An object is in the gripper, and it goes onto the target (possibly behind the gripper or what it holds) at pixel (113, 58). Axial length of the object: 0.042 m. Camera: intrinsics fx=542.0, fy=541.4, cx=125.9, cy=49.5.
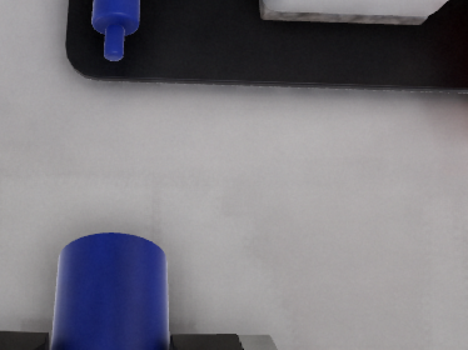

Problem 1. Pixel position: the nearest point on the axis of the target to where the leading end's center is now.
[104, 265]
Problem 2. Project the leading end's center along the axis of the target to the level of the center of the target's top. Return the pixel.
[120, 42]
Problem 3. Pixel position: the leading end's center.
[112, 262]
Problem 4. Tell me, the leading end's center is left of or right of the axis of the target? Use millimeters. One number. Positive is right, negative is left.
+1.5
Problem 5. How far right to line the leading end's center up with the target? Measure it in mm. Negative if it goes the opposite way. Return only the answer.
-1.5
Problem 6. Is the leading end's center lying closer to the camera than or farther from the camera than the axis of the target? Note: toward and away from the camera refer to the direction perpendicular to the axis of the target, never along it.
closer
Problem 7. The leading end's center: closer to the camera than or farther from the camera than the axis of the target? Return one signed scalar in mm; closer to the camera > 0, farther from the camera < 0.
+8.3
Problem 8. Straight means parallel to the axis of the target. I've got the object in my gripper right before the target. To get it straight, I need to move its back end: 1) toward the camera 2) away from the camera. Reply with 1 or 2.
2
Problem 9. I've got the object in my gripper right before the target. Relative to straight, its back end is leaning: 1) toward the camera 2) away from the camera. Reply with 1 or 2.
1
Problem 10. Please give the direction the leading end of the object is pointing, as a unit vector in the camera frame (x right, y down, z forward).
[0.01, -0.64, 0.77]
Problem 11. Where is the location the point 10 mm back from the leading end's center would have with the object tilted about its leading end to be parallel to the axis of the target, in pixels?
[110, 326]
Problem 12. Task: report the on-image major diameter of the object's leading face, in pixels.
109 px
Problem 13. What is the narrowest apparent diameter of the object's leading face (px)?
56 px
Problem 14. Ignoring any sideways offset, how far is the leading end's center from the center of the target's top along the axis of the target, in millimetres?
43.1 mm
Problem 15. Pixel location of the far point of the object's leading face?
[111, 288]
